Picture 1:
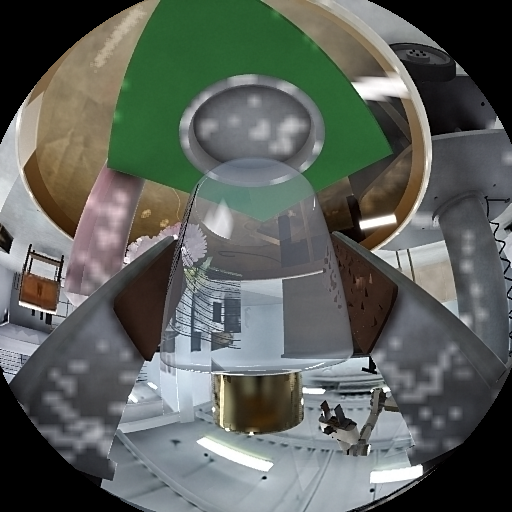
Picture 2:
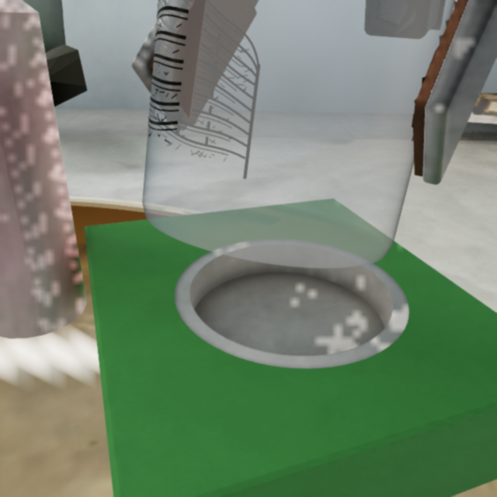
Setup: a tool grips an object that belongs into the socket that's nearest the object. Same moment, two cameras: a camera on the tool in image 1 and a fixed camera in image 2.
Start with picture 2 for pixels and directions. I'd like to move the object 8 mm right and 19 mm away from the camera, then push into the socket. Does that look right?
No. Swing the object's tail end 6 deg left and 10 deg towards the camera, pivoting on its leading end. Then make that move, and guide it straight in.
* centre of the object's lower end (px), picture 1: x=253, y=210
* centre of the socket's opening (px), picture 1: x=251, y=142
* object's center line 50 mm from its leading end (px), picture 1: x=255, y=305
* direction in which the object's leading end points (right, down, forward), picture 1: [-0.03, -0.86, 0.52]
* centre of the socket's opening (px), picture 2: x=289, y=289
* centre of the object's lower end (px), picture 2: x=265, y=228
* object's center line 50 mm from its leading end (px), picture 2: x=298, y=29
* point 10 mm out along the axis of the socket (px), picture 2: x=292, y=263
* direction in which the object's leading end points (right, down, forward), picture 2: [-0.15, 0.94, 0.30]
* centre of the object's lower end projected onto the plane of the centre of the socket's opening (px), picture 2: x=261, y=320
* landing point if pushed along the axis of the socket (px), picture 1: x=253, y=168
